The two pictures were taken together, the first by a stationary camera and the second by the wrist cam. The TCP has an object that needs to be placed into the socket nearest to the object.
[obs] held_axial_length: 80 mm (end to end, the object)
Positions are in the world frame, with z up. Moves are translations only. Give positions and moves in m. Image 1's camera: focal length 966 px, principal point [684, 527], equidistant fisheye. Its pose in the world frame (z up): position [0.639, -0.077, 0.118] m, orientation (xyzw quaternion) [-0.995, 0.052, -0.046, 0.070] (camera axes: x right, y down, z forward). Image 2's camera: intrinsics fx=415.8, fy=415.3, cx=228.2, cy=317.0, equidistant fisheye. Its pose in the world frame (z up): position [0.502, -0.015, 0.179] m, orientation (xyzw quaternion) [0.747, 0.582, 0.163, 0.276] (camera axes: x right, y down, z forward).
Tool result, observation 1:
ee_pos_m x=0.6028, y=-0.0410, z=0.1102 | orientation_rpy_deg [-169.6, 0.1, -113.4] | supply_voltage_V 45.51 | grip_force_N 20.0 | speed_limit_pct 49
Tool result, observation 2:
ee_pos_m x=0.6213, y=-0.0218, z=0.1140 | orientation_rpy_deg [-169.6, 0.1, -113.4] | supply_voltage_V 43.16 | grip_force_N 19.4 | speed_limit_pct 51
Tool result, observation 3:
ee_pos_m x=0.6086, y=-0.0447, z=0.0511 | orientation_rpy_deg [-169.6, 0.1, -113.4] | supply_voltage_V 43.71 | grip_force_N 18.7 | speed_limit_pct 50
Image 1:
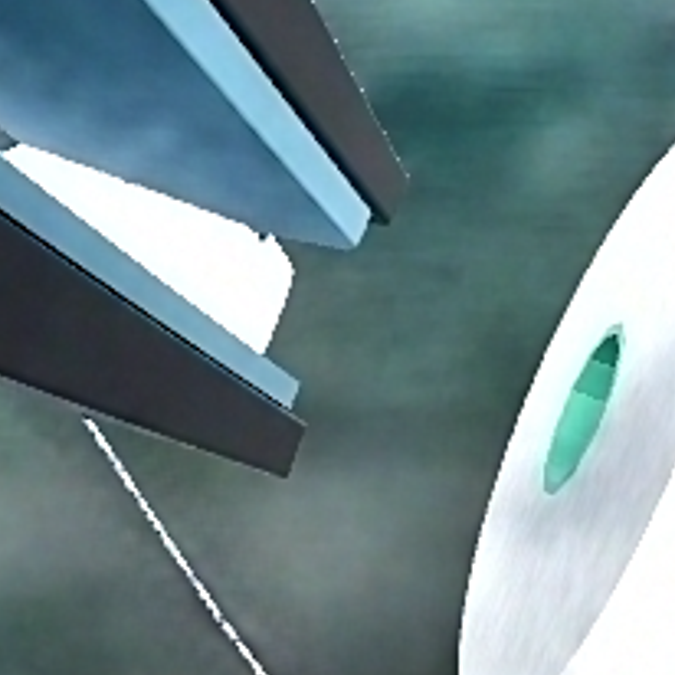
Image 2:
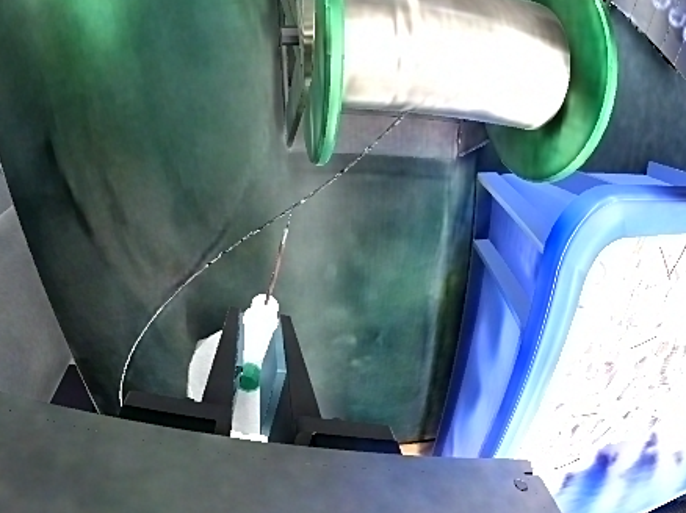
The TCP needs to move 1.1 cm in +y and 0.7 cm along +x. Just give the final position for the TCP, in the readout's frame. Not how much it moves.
x=0.6156, y=-0.0337, z=0.0511
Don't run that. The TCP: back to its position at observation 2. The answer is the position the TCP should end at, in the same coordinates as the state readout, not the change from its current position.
x=0.6213, y=-0.0218, z=0.1140
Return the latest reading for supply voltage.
43.71 V
